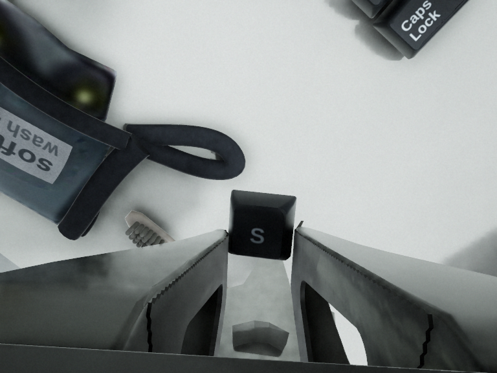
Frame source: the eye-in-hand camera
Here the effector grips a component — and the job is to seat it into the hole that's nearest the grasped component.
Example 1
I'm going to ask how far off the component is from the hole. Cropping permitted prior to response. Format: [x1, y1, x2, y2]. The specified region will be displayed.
[120, 113, 380, 373]
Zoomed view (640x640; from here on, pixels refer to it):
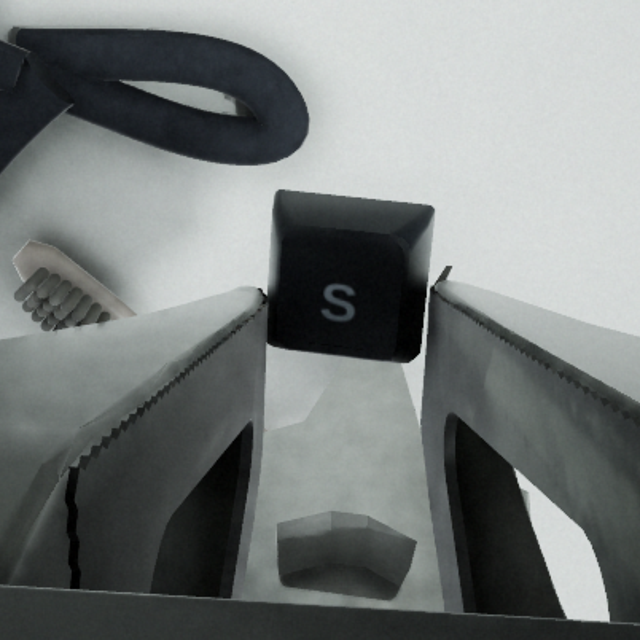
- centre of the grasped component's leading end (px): (338,357)
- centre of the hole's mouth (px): (342,551)
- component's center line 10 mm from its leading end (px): (345,273)
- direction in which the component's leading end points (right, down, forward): [-0.07, 0.97, 0.23]
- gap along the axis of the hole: 34 mm

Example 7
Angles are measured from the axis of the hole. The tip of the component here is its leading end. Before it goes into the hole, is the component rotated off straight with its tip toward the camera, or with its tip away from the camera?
It's rotated with its tip toward the camera.

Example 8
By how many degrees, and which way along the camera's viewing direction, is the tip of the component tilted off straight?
15° toward the camera

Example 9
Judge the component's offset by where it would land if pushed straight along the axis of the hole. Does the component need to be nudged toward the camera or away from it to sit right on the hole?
Away from it

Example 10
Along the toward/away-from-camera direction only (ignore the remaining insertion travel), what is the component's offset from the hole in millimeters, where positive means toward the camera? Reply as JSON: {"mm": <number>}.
{"mm": 2}

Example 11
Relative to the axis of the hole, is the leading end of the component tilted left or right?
left

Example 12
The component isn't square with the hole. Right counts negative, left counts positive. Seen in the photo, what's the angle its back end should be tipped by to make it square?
4°
